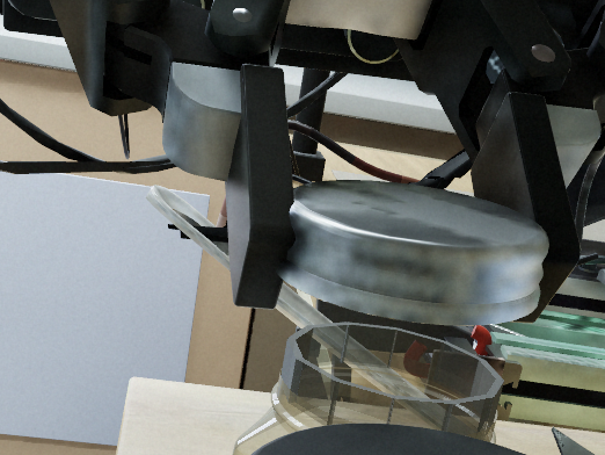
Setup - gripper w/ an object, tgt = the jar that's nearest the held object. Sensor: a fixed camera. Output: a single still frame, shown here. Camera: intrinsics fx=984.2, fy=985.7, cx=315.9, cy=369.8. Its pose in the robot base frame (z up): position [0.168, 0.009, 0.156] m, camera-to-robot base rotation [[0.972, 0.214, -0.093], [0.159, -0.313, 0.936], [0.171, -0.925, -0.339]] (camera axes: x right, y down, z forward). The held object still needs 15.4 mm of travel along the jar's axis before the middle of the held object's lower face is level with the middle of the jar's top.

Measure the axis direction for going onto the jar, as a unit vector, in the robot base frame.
[0.00, 0.00, -1.00]
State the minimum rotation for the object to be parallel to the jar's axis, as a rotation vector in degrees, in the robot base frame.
[-3, 2, 0]
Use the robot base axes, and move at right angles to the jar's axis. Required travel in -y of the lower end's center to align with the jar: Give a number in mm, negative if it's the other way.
-4
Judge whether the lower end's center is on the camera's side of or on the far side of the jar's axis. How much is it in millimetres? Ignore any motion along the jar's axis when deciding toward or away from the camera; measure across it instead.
4 mm to the camera's side
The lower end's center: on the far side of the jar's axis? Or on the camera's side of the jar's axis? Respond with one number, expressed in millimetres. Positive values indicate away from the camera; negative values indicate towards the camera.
-4
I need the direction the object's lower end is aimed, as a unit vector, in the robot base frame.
[0.04, 0.05, -1.00]
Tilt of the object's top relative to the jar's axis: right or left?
Left
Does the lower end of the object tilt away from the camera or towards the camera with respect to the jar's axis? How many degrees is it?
3° away
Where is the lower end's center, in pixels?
(404, 278)
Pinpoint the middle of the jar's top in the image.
(394, 359)
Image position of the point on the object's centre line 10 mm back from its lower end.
(413, 219)
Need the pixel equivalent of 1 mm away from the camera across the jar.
1.8
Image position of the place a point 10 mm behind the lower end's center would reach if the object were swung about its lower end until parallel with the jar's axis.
(416, 219)
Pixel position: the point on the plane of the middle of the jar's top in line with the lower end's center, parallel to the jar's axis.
(386, 364)
